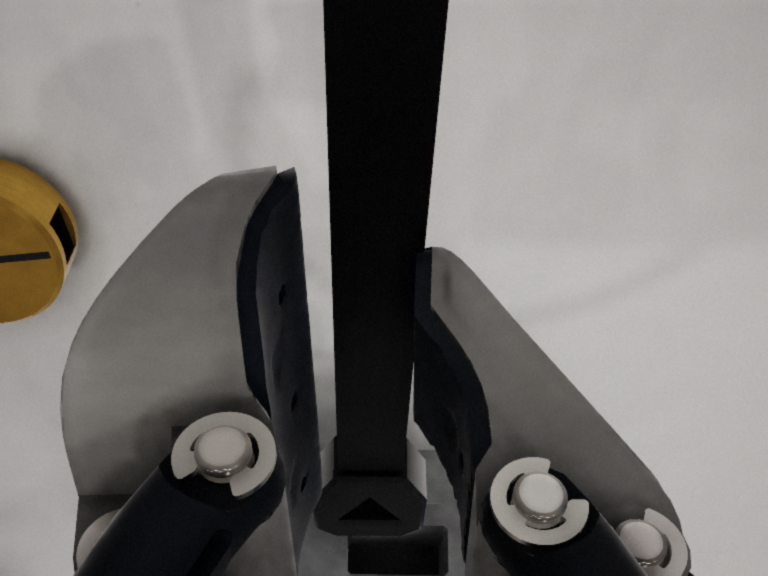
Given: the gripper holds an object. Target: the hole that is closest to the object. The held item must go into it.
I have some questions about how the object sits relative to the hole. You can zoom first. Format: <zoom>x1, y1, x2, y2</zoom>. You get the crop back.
<zoom>140, 206, 510, 576</zoom>
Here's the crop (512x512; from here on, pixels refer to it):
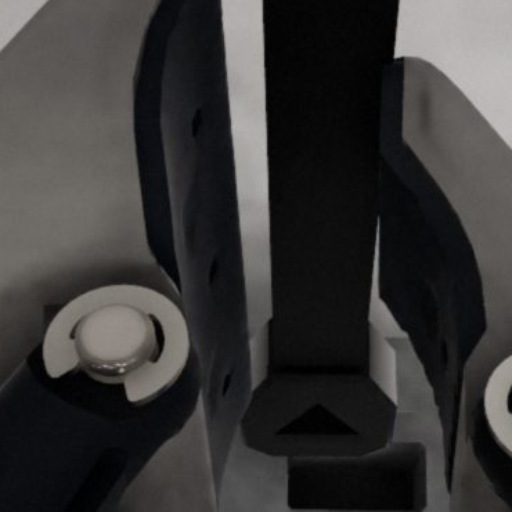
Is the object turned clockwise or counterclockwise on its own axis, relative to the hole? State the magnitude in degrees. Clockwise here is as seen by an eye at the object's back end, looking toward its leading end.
Counterclockwise, 1°
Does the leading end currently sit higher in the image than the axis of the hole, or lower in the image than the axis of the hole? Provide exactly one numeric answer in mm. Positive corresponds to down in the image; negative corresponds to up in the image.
-3.3
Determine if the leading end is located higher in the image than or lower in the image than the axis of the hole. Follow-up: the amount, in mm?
Higher, 3.3 mm
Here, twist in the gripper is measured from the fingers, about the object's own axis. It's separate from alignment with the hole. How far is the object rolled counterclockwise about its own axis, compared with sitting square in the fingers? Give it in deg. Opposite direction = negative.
0
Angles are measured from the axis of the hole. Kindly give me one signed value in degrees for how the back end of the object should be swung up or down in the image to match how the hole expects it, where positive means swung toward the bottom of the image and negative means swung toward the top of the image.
+11°
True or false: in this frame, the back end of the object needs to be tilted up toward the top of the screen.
False
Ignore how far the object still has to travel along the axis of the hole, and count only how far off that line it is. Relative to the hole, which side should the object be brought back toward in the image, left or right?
Right
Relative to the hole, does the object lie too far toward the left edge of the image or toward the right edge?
It lies too far toward the left edge.
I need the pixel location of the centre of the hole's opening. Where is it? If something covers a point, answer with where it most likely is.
[356, 475]
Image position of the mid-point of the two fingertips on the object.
[317, 77]
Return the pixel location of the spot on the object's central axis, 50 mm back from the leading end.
[321, 258]
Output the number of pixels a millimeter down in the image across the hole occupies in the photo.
6.2
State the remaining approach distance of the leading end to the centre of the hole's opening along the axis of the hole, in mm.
Unclear when looking along the axis: about 17 to 40 mm. A look from the side would help.
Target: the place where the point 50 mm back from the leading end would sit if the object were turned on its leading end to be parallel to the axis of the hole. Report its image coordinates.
[324, 335]
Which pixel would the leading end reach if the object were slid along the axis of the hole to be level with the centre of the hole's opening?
[313, 454]
